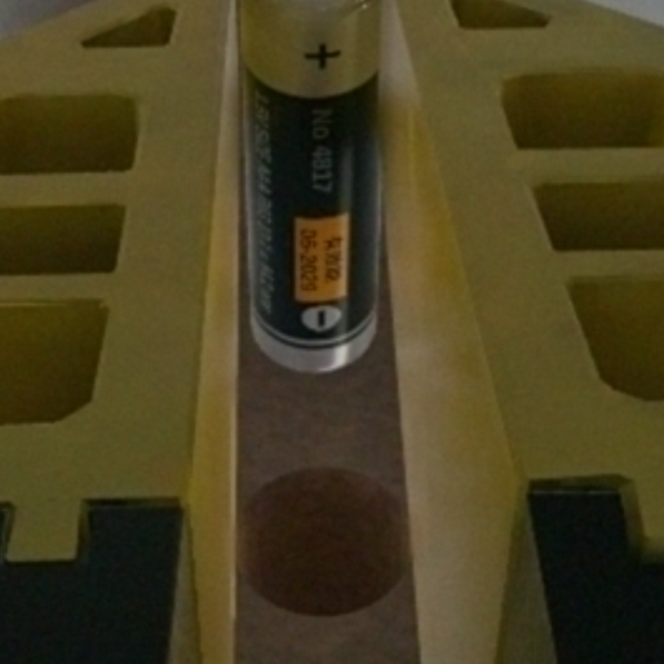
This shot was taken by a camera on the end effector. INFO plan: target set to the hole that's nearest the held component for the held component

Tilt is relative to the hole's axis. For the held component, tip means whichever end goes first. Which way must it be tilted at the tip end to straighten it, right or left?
right
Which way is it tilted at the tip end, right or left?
left
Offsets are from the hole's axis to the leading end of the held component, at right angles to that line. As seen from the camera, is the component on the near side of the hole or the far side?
far
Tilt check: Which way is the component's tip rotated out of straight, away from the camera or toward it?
The tip is rotated 5° away from the camera.
